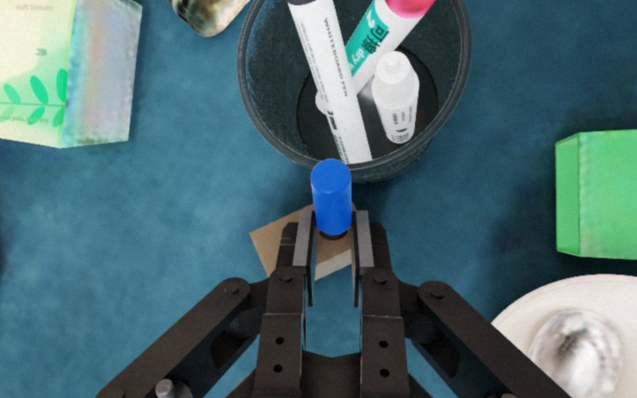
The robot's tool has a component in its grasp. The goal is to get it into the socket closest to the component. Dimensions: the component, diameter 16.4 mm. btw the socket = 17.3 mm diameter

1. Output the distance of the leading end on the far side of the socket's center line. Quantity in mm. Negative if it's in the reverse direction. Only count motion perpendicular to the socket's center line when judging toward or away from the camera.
-5.5

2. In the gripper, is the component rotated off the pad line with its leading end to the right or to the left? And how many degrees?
Right, 1 degree

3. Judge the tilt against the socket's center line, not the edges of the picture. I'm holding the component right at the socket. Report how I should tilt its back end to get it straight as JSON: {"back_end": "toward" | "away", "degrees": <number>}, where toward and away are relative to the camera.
{"back_end": "toward", "degrees": 4}

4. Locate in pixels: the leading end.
(333, 218)

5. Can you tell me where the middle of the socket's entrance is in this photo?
(332, 224)

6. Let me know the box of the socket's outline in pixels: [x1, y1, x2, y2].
[316, 208, 349, 240]

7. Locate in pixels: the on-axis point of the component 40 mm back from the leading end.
(330, 177)

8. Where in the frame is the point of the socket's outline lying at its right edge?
(349, 223)

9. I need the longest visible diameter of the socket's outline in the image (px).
34 px

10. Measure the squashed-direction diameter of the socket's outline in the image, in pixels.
32 px

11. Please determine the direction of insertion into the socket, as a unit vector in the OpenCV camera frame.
[0.11, 0.30, 0.95]

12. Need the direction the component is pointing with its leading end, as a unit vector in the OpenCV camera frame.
[0.11, 0.37, 0.92]

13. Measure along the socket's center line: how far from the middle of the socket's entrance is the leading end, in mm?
26.9 mm

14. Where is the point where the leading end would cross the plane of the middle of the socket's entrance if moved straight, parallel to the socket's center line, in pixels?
(334, 234)
